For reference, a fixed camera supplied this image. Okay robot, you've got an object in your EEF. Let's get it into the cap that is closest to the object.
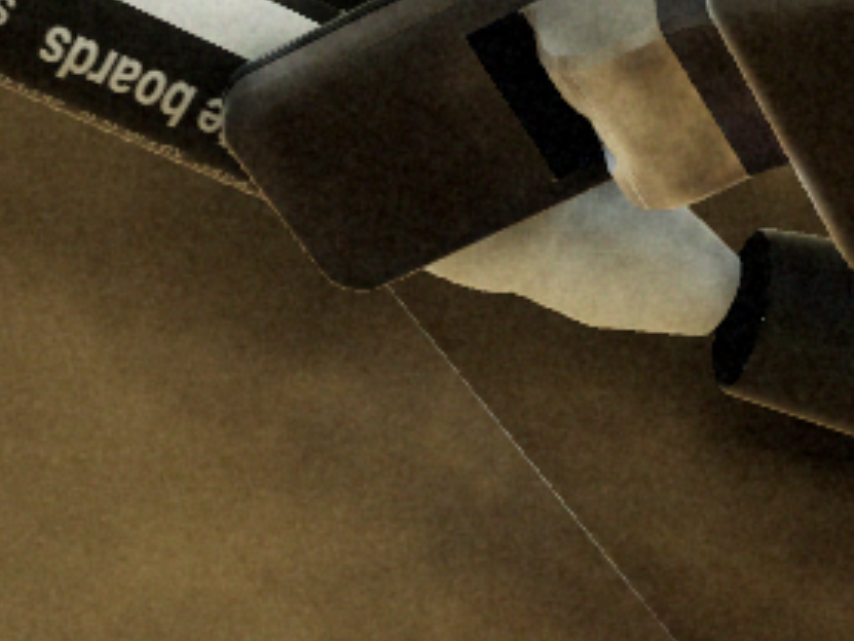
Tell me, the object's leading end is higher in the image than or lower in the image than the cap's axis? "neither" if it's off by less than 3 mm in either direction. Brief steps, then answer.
Leading end at (715, 294), cap at (743, 310)
Gap along the axis ≈ 2.7 mm
Pushed straight in, it lands at (744, 301)
Its miss has a component of 8.6 px up in the image
Scale that way ≈ 11.08 px/mm
Offset = 8.6 / 11.08 = 0.8 mm
Answer: neither
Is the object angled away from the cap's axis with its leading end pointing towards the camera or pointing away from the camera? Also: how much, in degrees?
Away, 9°
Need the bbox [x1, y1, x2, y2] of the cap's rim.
[715, 231, 773, 389]
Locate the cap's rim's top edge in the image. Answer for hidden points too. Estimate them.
(763, 231)
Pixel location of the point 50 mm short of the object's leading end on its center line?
(221, 67)
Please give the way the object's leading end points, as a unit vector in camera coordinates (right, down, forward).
[0.87, 0.38, 0.31]
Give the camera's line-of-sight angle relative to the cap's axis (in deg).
74°
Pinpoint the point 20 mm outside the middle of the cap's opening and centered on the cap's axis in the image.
(532, 259)
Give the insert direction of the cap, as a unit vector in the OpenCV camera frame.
[0.96, 0.22, 0.16]
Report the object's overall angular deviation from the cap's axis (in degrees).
14°
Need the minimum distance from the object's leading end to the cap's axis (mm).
0.9 mm
